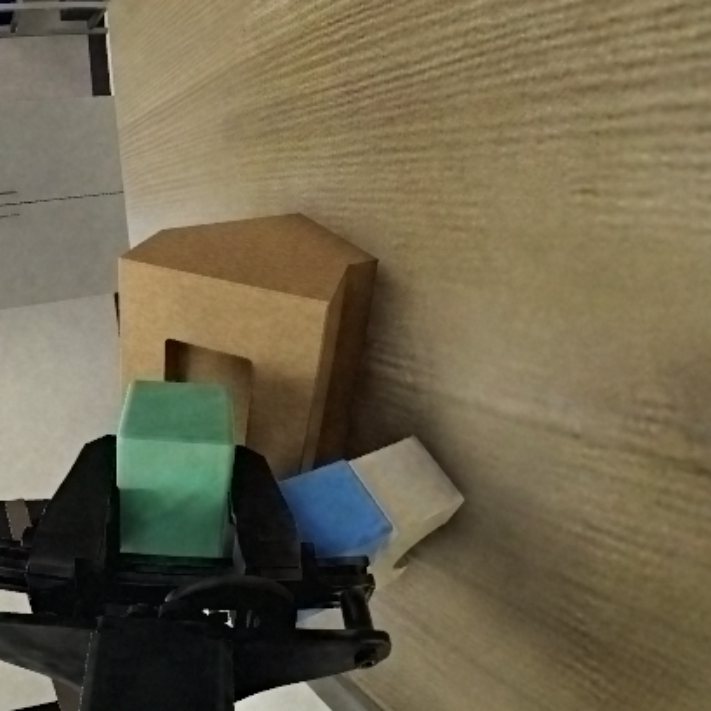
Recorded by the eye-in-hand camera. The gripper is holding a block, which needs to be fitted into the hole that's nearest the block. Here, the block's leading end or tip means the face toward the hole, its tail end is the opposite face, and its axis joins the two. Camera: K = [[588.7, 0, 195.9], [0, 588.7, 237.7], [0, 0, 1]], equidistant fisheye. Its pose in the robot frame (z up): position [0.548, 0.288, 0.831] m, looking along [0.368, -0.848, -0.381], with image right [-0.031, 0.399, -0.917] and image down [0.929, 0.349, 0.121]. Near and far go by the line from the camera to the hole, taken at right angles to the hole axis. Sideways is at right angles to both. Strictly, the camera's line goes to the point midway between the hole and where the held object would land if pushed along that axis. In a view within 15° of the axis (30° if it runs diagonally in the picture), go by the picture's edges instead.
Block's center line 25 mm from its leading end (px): (172, 515)

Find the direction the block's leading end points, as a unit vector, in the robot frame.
[0.10, -0.90, -0.42]

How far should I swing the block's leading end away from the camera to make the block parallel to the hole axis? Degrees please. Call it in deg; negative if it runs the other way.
-14

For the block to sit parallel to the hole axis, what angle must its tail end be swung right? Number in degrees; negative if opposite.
-18

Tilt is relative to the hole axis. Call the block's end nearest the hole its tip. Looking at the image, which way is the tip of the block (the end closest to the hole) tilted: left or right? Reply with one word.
left

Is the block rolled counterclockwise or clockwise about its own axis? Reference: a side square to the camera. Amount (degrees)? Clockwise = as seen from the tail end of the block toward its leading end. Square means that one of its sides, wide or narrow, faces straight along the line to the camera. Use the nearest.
Counterclockwise, 1°
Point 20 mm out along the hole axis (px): (178, 458)
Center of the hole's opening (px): (203, 423)

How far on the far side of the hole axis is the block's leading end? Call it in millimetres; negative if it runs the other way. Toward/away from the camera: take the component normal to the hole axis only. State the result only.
-0.1

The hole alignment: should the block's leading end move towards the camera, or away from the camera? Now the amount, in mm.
Away, 0.1 mm
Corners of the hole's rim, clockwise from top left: (164, 337), (254, 359), (238, 497), (162, 472)
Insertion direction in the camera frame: [0.40, -0.30, 0.86]

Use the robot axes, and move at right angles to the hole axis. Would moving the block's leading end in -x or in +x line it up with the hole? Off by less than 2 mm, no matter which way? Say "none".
none
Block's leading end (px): (176, 460)
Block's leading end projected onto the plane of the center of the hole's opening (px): (203, 422)
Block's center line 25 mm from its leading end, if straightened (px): (138, 512)
